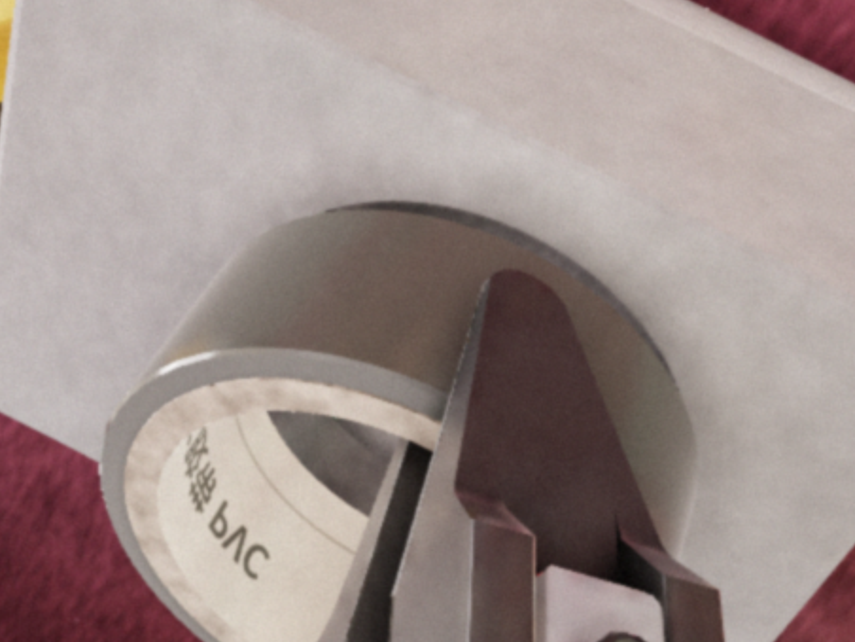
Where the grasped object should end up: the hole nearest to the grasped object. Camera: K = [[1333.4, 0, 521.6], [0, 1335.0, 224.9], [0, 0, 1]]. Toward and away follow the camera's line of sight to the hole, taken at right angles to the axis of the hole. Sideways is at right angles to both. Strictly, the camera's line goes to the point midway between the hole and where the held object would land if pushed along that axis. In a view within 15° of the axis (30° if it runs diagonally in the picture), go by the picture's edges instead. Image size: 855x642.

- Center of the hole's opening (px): [448, 409]
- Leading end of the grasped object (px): [439, 420]
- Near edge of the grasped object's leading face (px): [532, 247]
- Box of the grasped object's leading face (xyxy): [200, 206, 699, 595]
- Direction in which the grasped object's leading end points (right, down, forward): [0.29, -0.59, 0.75]
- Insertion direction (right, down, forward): [0.30, -0.53, 0.79]
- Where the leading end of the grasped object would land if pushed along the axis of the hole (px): [470, 362]
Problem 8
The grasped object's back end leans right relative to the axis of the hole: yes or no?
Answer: Yes
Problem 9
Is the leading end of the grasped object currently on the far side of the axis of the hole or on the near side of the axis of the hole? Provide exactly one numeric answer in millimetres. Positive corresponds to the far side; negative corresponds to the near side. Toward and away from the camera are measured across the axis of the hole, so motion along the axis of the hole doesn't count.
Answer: -8.5
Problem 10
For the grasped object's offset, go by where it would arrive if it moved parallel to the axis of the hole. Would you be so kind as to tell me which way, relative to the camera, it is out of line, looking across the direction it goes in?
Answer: Toward the camera
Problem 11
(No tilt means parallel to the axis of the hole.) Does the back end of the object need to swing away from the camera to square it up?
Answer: No
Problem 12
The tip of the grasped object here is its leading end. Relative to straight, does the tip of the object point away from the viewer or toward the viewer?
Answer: toward
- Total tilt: 4 deg
